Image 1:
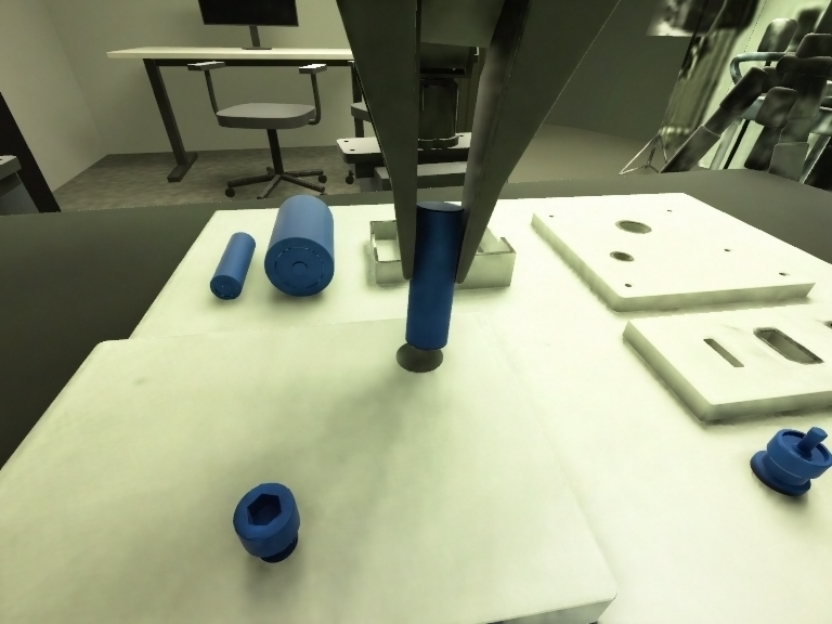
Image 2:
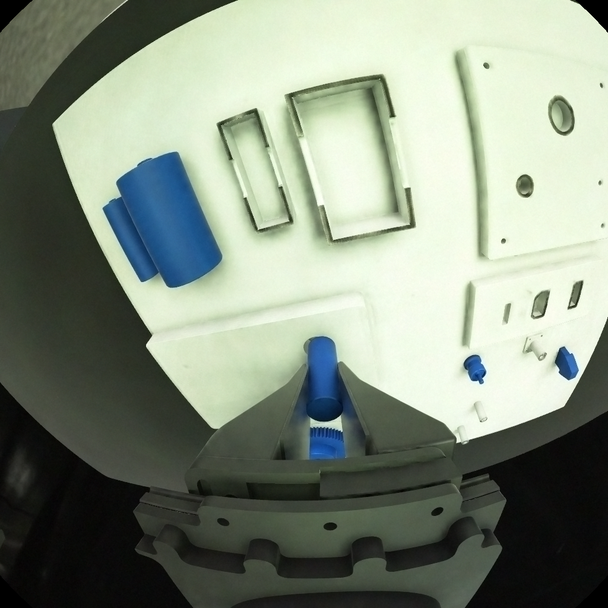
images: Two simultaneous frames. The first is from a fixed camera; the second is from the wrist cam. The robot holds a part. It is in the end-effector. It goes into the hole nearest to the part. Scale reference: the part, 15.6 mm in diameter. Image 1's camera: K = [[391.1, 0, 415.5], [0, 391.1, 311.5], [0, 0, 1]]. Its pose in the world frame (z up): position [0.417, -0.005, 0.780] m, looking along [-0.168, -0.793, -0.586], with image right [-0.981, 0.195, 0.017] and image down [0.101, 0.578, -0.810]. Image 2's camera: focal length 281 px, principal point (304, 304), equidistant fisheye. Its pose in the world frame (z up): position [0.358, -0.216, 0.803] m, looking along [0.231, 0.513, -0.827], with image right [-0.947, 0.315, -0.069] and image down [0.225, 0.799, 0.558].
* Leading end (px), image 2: (321, 347)
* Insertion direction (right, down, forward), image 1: [-0.02, 0.81, 0.59]
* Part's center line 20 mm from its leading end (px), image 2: (322, 369)
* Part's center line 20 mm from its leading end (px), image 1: (431, 290)
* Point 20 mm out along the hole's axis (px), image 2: (317, 373)
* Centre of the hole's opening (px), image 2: (318, 348)
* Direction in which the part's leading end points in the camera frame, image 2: [0.03, -0.40, 0.92]
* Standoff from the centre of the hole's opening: 4 mm
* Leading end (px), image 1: (426, 340)
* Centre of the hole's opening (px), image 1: (419, 355)
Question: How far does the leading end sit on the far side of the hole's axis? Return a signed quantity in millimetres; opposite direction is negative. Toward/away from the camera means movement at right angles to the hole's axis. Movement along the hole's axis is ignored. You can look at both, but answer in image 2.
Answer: -4
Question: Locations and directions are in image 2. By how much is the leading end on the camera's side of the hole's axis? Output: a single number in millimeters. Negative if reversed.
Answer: 4
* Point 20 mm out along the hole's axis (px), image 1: (420, 311)
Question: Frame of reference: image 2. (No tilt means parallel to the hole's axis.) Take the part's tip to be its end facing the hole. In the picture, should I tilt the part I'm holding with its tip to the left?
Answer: No
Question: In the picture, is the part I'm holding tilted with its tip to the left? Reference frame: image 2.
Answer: Yes
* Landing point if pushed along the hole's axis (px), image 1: (425, 348)
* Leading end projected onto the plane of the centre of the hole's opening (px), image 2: (321, 342)
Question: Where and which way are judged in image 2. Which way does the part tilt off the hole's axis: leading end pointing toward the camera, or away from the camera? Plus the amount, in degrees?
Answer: Away, 10°
